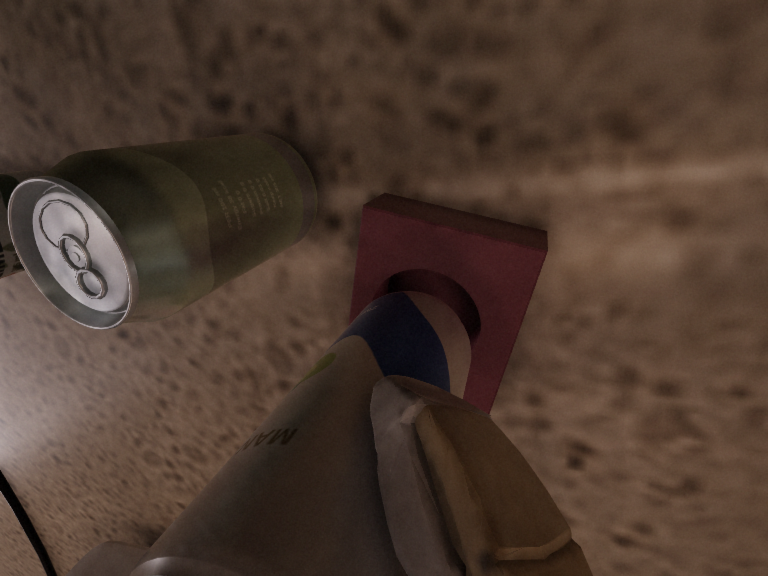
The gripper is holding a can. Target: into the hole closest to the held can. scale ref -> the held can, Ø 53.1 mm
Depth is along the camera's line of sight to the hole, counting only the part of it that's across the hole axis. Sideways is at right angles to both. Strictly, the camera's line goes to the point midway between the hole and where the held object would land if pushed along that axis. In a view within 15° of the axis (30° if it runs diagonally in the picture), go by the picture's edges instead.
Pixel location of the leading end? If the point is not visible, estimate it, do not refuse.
(415, 338)
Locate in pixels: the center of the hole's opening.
(423, 321)
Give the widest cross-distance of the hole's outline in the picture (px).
114
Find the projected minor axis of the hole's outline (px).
96
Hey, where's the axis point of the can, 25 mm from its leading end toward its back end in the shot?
(400, 366)
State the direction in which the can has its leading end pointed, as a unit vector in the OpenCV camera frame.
[0.30, -0.34, 0.89]
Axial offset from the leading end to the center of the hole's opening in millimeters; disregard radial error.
21.3 mm
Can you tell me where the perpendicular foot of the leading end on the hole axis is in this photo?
(411, 343)
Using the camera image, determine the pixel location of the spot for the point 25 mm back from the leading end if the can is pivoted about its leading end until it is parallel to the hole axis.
(398, 369)
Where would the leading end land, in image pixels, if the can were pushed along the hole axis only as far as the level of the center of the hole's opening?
(426, 317)
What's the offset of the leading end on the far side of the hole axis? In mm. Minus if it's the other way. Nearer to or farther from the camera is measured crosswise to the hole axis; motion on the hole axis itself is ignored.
-3.1
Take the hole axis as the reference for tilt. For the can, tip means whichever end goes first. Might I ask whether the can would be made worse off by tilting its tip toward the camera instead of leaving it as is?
No
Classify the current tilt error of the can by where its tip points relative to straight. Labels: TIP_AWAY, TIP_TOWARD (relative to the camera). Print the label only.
TIP_AWAY
